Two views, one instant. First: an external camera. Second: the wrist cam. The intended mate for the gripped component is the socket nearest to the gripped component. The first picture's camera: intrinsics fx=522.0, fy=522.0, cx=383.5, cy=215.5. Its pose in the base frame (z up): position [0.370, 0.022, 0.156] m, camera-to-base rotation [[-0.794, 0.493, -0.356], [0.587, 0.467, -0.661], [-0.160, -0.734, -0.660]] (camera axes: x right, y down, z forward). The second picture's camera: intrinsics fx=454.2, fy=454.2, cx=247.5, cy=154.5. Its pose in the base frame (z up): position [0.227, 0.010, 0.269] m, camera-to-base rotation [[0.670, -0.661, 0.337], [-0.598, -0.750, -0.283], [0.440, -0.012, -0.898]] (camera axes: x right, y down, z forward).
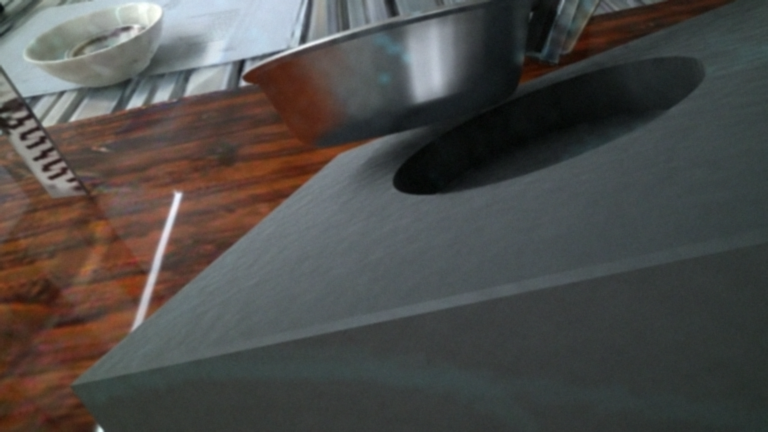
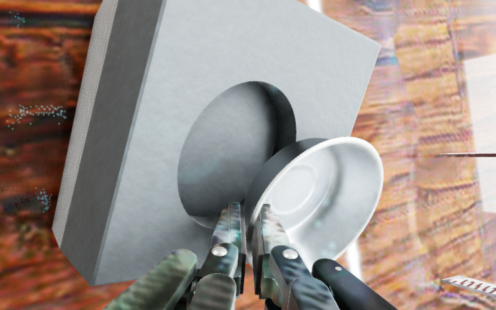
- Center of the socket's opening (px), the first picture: (531, 121)
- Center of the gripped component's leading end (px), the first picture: (408, 124)
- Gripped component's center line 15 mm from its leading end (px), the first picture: (395, 67)
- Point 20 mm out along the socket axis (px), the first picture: (500, 35)
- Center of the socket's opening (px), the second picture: (242, 158)
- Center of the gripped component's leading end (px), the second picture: (291, 189)
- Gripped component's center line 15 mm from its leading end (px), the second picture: (311, 206)
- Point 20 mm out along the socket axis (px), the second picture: (275, 174)
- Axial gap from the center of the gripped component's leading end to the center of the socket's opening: 8 mm
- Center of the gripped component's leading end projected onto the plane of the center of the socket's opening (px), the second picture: (280, 183)
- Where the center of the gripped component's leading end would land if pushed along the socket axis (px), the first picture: (420, 150)

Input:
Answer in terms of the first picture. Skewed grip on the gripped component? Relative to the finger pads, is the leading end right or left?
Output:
Right

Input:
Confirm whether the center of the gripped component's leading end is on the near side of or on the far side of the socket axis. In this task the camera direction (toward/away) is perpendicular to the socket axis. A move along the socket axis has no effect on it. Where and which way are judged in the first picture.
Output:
Far side

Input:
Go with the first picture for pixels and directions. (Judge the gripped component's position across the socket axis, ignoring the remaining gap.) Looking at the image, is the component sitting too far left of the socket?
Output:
Yes

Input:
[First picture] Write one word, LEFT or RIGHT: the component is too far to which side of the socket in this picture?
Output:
LEFT

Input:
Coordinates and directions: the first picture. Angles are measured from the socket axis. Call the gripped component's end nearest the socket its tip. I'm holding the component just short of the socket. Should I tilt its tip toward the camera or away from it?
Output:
Away from the camera.

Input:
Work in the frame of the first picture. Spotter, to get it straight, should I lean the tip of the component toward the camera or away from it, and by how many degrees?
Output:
Away from the camera, 7°

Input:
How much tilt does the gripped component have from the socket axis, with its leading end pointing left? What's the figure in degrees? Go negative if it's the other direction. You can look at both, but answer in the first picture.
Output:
10

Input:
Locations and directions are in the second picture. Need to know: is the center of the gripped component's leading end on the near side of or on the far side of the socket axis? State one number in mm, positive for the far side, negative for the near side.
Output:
33
